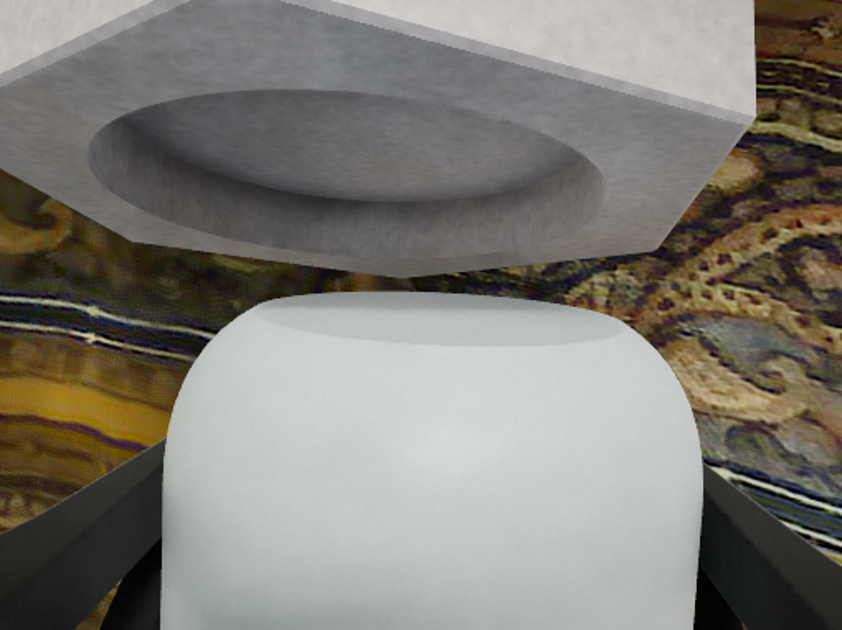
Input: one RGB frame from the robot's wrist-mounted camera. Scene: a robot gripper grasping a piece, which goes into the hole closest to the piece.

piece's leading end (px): (438,312)
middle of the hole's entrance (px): (353,199)
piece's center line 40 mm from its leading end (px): (425,603)
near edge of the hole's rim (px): (339,90)
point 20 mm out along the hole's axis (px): (344,350)
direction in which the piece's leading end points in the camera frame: [0.04, -0.99, -0.14]
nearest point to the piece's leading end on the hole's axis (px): (346,308)
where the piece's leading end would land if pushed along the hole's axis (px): (443,204)
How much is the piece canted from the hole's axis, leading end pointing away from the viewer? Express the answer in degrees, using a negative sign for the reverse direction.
-17
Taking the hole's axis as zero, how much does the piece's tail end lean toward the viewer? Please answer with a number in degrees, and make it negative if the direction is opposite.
-17
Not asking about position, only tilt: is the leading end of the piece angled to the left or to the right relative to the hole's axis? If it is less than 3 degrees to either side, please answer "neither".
neither
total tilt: 17 degrees
